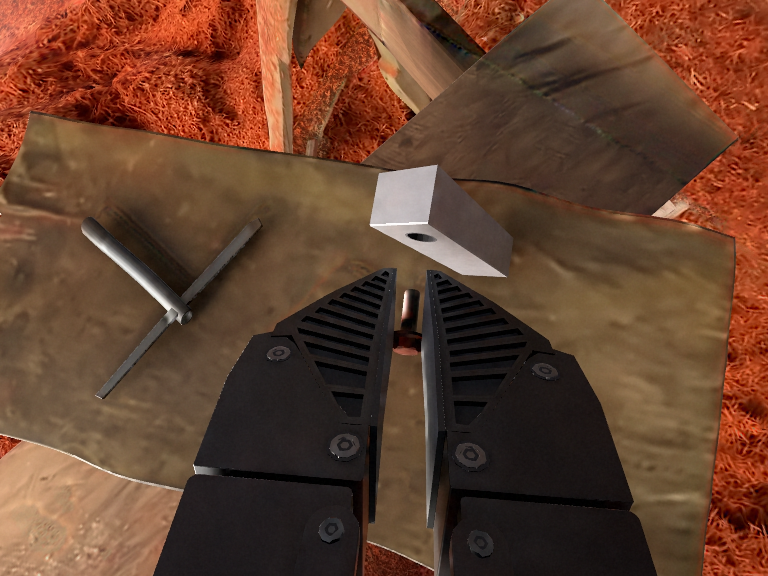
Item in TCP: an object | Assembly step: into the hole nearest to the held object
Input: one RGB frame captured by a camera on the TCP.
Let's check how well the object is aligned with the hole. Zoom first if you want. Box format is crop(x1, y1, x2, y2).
crop(320, 210, 510, 400)
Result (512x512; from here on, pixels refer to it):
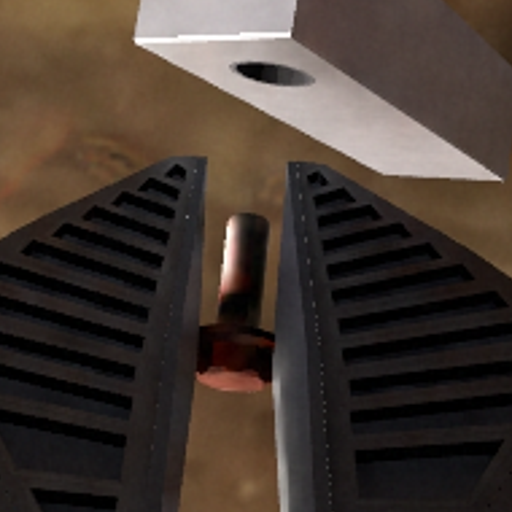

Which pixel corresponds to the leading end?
[249, 220]

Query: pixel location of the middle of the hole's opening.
[272, 74]

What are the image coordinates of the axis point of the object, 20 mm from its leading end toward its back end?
[237, 364]

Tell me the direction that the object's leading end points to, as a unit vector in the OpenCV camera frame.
[0.11, -0.89, 0.43]

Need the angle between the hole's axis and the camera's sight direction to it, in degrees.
75 degrees

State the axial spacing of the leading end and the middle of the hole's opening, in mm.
18.0 mm

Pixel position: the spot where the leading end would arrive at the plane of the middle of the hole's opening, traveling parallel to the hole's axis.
[271, 90]

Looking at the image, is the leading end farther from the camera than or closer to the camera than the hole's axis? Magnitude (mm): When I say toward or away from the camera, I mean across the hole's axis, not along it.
Farther, 8.1 mm

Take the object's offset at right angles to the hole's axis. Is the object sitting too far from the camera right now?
Yes

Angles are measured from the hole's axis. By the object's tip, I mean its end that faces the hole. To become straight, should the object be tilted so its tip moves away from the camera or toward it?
It should be tilted so its tip moves toward the camera.

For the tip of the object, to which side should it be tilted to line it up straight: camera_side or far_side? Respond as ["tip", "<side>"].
["tip", "camera_side"]

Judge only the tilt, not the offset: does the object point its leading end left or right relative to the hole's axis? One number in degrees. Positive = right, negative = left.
-4
